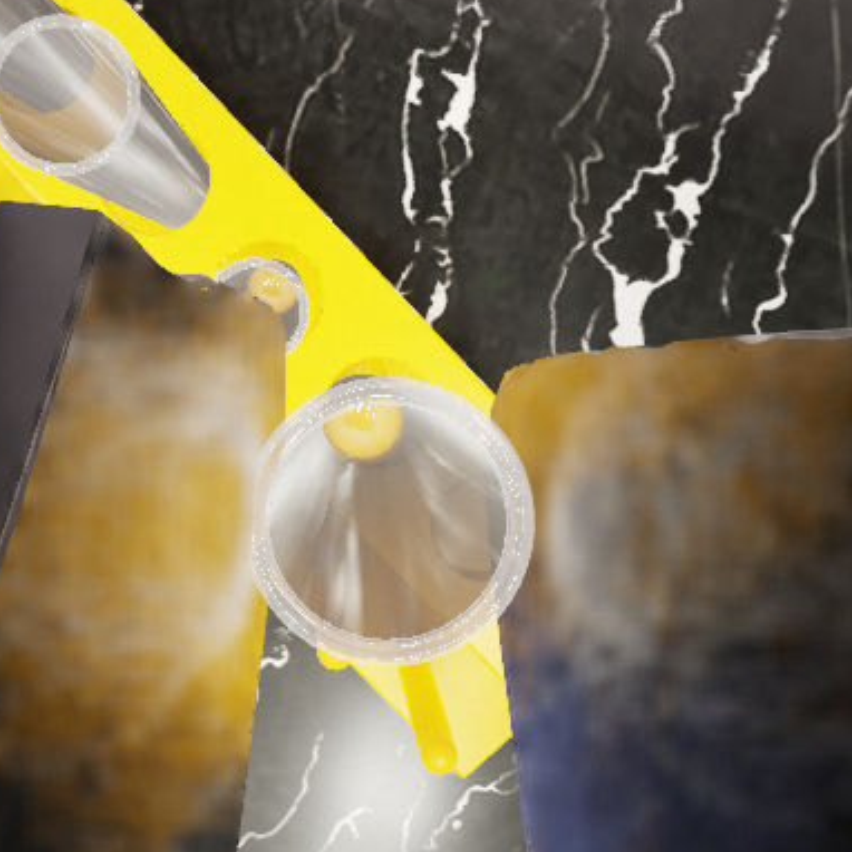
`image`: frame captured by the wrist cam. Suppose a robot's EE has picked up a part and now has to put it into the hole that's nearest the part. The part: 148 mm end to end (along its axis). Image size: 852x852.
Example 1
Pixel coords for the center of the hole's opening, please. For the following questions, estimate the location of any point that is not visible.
(378, 412)
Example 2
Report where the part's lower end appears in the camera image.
(361, 418)
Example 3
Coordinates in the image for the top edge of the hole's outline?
(378, 356)
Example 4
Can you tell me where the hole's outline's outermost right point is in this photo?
(434, 412)
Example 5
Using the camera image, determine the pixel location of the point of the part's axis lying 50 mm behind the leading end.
(365, 432)
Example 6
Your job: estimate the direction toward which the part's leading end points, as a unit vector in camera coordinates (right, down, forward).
[0.05, -0.05, 1.00]
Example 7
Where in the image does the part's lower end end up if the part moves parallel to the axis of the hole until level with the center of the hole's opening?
(353, 396)
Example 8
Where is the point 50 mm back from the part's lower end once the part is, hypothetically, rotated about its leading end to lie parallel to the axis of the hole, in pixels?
(380, 464)
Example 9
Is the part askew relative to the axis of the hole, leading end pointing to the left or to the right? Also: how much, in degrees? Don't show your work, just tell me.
Right, 2.3°
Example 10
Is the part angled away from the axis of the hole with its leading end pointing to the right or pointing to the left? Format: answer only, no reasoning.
Right
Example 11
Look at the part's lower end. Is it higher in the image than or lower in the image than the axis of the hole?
Higher
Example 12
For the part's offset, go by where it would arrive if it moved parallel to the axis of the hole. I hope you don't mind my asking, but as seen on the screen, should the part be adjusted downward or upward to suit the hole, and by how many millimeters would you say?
Downward, 3.2 mm
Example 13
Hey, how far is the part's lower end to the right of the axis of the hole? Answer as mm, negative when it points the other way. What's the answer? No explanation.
-5.0
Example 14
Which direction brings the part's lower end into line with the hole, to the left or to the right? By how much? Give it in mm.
Right, 5.0 mm
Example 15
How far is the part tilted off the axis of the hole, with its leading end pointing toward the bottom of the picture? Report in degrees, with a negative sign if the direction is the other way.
4.9
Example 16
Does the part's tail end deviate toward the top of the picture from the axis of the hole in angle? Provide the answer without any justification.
Yes
